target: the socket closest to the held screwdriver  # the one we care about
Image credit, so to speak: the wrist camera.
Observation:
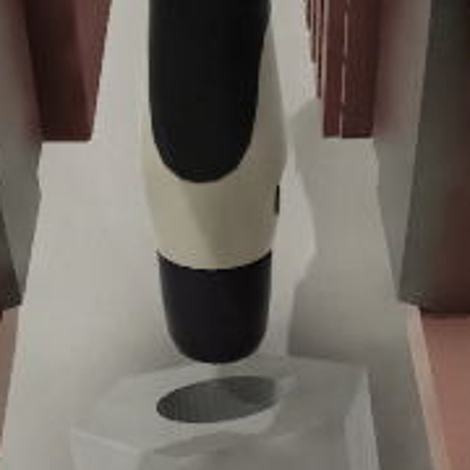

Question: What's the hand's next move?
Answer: Swing the held screwdriver's back end 6° to the left and 16° away from the viewer, pivoting on its leading end. Shift the held screwdriver 2 mm toward the viewer. Then guide it straight in.
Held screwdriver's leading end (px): (217,349)
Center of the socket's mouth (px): (221,398)
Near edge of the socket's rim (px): (224,421)
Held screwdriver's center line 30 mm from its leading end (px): (212,120)
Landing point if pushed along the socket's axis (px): (224,393)
